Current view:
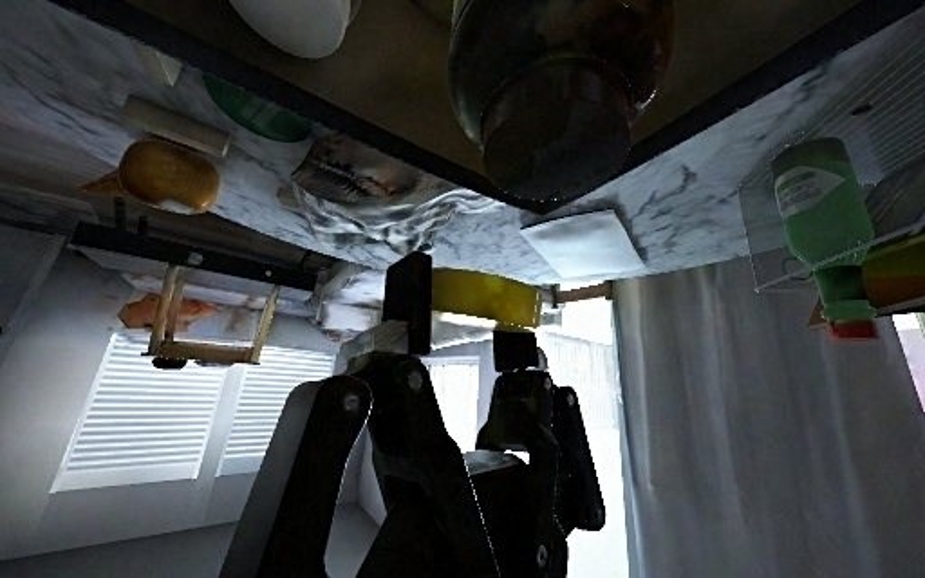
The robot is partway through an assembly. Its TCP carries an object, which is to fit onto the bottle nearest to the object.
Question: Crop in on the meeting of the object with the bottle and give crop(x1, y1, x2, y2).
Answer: crop(310, 30, 740, 460)
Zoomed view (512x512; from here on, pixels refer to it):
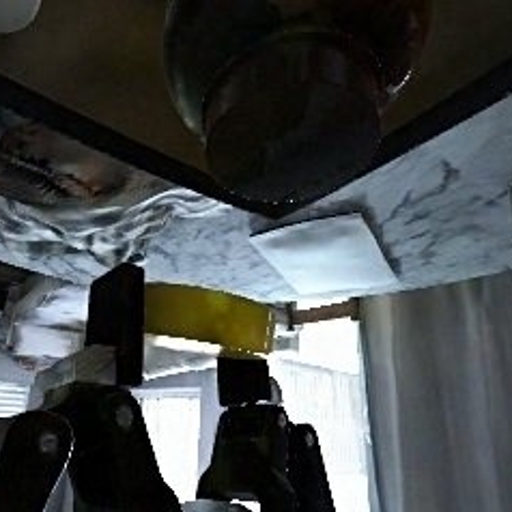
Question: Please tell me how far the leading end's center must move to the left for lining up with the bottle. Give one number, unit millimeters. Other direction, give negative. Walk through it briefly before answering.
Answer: Leading end at (195, 305), bottle at (287, 156)
Gap along the axis ≈ 38.8 mm
Pushed straight on, it lands at (200, 210)
Its miss has a component of 84.2 px to the left
Scale that way ≈ 2.92 px/mm
Offset = 84.2 / 2.92 = 28.8 mm
Final answer: -28.8
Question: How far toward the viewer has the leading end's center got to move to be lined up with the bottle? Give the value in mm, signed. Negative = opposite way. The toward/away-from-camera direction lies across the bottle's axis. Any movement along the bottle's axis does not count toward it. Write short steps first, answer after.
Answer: Leading end at (195, 305), bottle at (287, 156)
Gap along the axis ≈ 38.8 mm
Pushed straight on, it lands at (200, 210)
Its miss has a component of 50.9 px away from the viewer
Scale that way ≈ 1.78 px/mm
Offset = 50.9 / 1.78 = 28.6 mm
Final answer: +28.6
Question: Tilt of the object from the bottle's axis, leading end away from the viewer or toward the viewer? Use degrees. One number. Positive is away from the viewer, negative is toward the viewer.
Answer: -5
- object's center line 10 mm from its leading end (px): (190, 332)
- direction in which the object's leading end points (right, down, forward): [0.17, -0.97, 0.19]
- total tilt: 8 degrees
